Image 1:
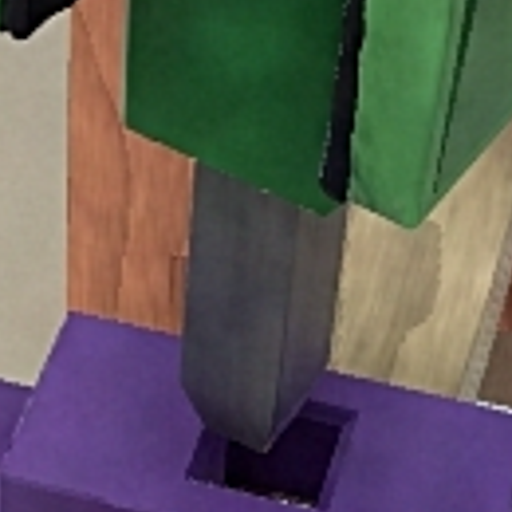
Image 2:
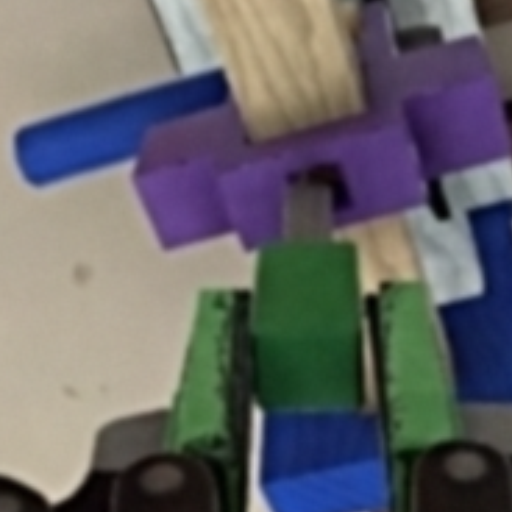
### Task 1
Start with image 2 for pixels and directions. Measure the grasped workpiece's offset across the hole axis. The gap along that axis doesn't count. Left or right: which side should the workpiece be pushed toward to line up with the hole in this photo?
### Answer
right
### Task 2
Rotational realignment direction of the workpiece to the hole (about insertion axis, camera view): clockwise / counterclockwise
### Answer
counterclockwise
